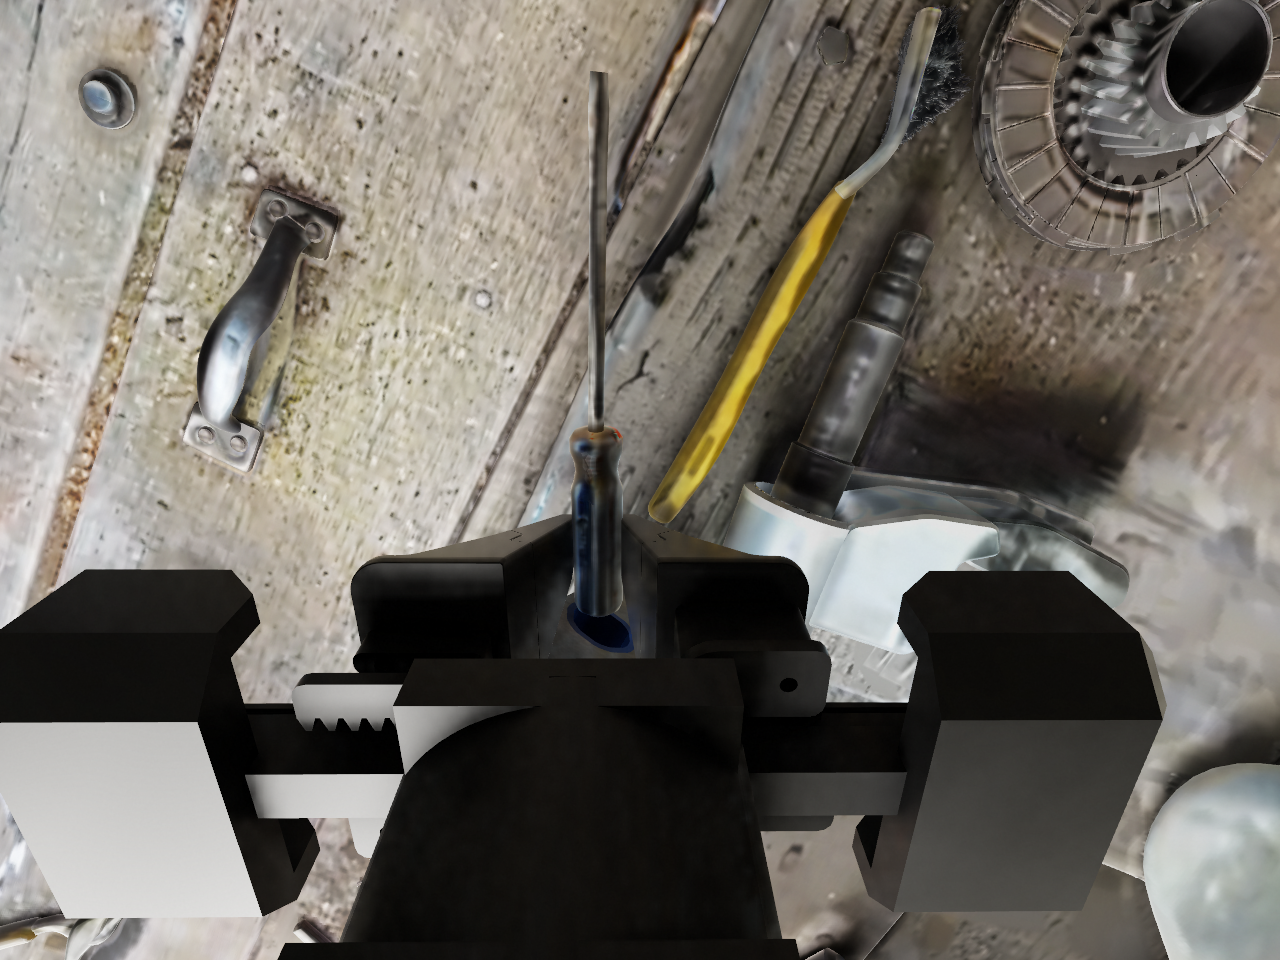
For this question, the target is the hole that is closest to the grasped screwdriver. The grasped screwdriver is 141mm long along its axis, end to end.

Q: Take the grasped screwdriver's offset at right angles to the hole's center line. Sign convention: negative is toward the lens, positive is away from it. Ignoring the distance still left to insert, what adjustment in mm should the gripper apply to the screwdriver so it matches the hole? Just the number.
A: 1.2

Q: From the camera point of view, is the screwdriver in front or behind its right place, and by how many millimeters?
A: In front, 1.2 mm

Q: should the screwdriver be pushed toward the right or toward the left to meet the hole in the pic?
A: toward the right

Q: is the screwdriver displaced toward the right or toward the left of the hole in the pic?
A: toward the left

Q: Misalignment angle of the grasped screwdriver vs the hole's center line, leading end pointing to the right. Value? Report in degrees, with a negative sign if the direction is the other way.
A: 25

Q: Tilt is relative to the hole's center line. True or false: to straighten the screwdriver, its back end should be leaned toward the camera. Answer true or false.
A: false

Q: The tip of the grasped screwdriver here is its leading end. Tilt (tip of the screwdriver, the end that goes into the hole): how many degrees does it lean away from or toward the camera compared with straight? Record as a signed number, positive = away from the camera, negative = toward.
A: 11°
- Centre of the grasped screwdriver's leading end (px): [598, 609]
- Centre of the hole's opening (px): [601, 626]
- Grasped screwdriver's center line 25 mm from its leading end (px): [598, 535]
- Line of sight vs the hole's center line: 63 deg
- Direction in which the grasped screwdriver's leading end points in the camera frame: [-0.02, 0.93, 0.38]
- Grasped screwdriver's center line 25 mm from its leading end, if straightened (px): [636, 541]
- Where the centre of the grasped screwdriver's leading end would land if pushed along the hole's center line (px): [591, 622]
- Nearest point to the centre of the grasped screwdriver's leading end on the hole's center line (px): [609, 613]
